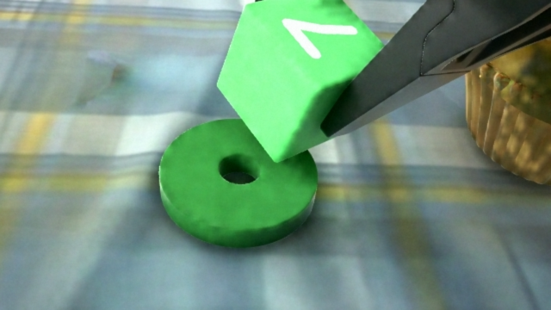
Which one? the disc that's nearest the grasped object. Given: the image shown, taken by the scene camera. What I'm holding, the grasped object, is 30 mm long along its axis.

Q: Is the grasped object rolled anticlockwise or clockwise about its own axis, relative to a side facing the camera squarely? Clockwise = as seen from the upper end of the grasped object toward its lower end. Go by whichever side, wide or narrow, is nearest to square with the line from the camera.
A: clockwise
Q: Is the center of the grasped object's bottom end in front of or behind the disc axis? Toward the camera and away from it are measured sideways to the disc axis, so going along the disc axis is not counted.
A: behind
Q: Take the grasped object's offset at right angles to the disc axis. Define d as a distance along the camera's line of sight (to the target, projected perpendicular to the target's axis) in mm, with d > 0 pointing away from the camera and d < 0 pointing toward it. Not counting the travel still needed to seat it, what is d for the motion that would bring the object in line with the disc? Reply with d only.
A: -17
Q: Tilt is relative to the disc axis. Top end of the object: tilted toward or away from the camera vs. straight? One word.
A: toward
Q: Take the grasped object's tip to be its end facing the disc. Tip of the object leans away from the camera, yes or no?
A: Yes
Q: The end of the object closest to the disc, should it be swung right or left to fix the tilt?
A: It should be swung right.
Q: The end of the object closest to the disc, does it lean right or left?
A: It leans left.
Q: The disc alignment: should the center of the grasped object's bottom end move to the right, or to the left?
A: left
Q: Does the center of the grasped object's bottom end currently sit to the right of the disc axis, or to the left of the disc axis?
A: right
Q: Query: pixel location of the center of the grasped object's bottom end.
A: x=284, y=109
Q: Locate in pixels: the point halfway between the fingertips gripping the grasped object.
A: x=301, y=91
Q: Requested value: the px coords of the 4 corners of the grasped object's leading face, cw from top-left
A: x=214, y=85, x=292, y=61, x=351, y=131, x=274, y=165
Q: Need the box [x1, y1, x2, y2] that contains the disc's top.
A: [158, 117, 317, 229]
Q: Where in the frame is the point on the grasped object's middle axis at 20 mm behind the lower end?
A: x=309, y=60
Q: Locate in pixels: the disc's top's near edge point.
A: x=231, y=229
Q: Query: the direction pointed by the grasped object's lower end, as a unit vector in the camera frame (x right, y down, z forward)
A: [-0.32, 0.58, 0.75]
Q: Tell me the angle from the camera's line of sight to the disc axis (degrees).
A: 46
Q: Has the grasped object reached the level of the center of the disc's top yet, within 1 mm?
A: no
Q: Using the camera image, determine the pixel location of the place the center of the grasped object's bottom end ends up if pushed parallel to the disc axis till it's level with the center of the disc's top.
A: x=281, y=132
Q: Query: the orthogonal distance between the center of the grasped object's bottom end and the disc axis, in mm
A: 20
